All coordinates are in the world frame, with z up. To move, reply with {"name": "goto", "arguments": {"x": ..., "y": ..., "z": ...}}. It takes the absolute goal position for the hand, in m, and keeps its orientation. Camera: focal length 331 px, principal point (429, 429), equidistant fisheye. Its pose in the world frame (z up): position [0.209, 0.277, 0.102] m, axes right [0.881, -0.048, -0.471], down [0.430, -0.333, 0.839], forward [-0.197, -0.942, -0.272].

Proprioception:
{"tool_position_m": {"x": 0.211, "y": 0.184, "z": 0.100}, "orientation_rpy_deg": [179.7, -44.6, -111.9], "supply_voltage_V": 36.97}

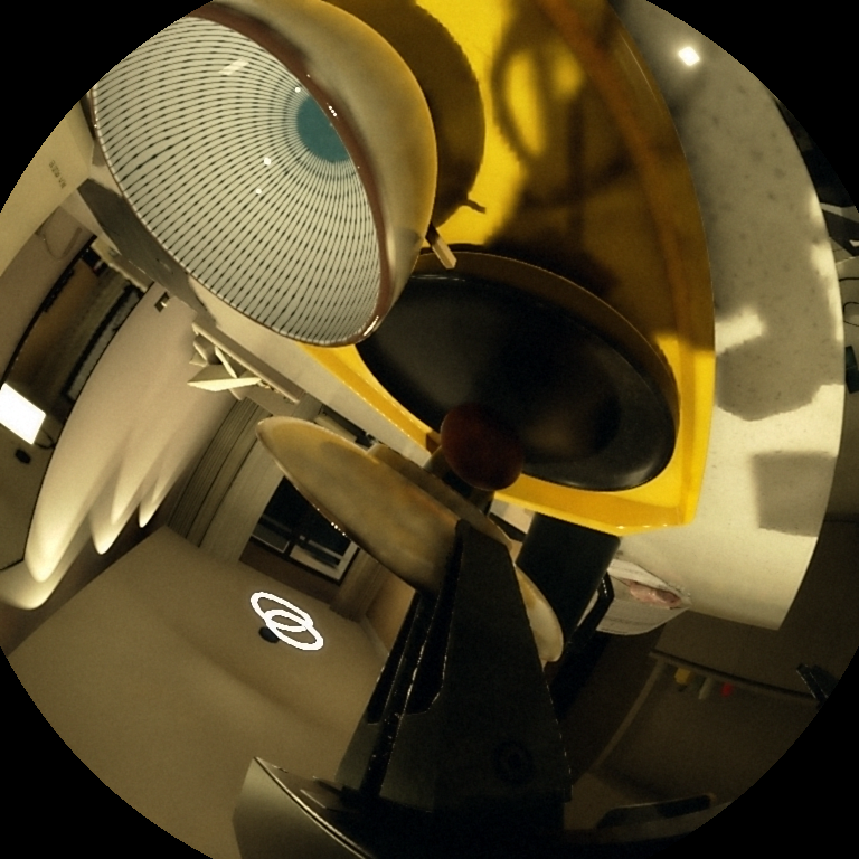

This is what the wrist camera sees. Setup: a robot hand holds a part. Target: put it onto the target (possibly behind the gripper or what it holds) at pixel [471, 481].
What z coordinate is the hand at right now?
0.100 m
